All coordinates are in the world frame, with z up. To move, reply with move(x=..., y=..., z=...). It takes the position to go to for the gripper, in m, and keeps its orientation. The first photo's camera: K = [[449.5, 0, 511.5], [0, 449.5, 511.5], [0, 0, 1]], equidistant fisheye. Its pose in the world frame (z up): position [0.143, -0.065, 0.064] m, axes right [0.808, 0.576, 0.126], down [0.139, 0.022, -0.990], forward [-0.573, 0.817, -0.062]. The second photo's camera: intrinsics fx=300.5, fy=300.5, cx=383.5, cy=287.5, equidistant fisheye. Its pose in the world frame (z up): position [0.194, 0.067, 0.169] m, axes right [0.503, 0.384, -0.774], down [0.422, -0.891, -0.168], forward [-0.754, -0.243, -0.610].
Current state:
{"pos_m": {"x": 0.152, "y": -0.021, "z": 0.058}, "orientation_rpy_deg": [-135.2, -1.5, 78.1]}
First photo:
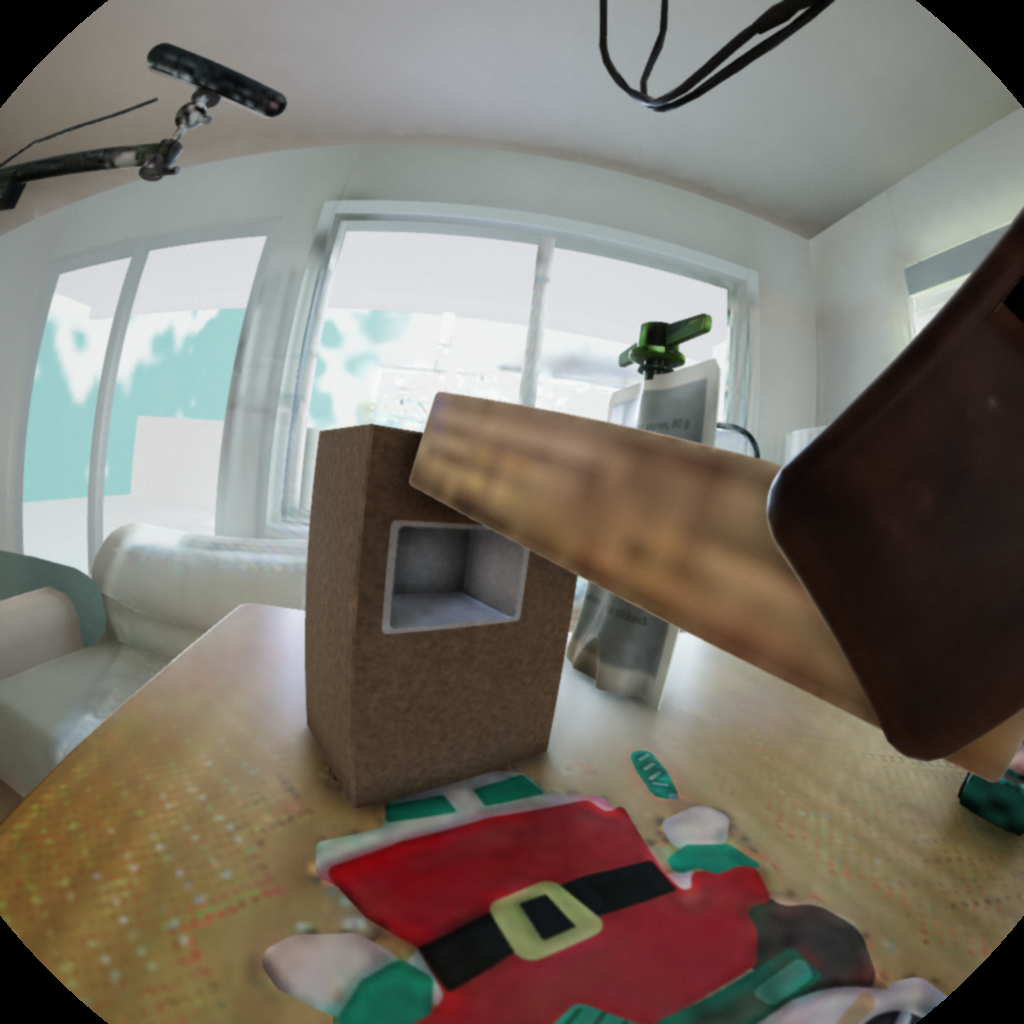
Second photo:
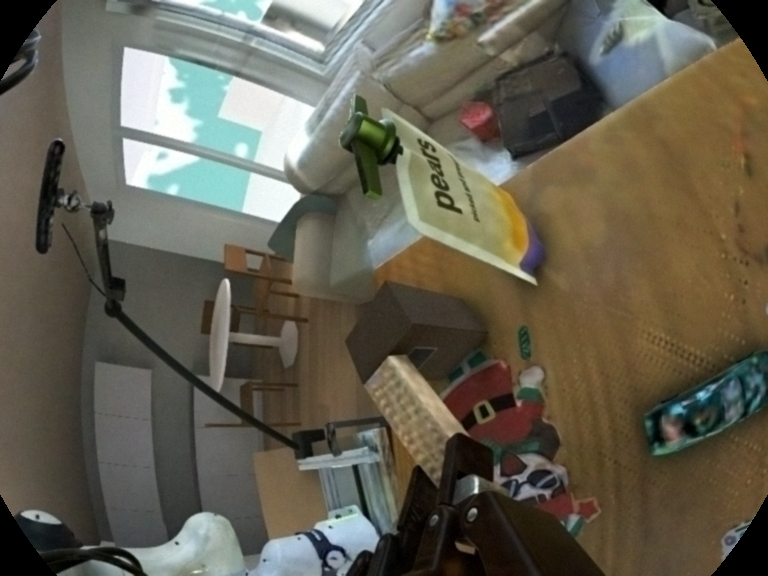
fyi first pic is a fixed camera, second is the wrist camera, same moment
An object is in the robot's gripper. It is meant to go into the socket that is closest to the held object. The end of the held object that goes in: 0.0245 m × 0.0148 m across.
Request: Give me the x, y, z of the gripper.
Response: {"x": 0.152, "y": -0.021, "z": 0.058}
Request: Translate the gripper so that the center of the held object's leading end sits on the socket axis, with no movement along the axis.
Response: move(x=0.152, y=-0.020, z=0.036)
